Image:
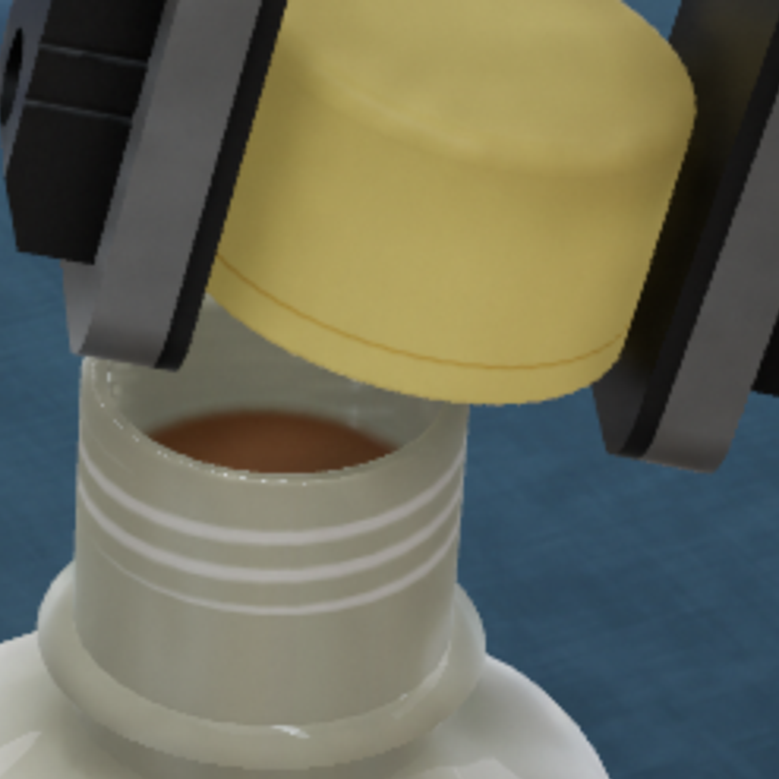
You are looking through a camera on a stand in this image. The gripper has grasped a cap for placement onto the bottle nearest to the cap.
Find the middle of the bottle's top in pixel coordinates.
[276, 376]
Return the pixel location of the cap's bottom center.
[398, 278]
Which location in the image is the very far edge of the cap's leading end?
[399, 168]
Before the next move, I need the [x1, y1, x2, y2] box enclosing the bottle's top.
[80, 273, 469, 484]
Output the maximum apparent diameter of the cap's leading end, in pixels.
470 px
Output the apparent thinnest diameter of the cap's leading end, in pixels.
218 px
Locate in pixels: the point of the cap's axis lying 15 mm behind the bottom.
[460, 81]
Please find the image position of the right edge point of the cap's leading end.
[624, 335]
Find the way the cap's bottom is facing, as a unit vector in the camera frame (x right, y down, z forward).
[-0.26, 0.82, 0.51]
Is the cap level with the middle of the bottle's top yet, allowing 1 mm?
no
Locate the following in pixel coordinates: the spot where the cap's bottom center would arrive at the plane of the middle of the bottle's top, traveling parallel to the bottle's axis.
[391, 388]
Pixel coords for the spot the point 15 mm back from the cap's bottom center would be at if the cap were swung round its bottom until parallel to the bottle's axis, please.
[410, 80]
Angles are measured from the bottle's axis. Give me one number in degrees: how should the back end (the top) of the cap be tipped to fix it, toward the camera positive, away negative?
+3°
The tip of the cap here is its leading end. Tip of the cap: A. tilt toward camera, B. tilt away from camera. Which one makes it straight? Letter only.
B
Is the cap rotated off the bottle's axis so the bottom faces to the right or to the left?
left
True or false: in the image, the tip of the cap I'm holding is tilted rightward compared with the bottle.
False
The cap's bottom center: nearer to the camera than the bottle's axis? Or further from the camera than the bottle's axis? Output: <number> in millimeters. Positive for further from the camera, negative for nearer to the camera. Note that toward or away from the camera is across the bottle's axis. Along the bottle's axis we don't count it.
-1
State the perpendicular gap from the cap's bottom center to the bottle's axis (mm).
8 mm
